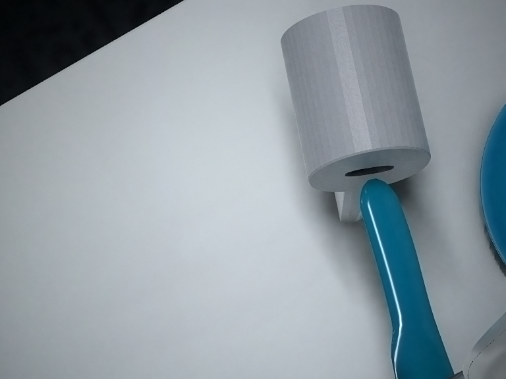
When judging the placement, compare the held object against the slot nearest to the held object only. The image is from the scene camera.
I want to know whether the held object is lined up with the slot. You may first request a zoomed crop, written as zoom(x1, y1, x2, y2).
zoom(260, 130, 460, 330)
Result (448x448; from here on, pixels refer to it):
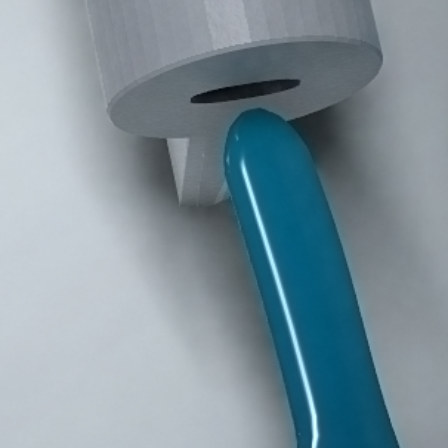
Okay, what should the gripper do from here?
Tilt the held object's tail end 4° left and 5° away from the camera, pivoting on its leading end. Then push it straight in.
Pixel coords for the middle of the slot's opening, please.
x=245, y=91
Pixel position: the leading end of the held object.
x=251, y=111
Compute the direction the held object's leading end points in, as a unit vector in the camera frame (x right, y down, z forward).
[-0.23, -0.89, 0.39]
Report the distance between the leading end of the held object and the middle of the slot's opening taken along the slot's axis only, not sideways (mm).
3 mm
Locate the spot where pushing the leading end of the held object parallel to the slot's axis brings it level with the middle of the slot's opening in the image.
x=247, y=90
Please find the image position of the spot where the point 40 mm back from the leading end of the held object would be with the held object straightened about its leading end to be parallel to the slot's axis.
x=313, y=403
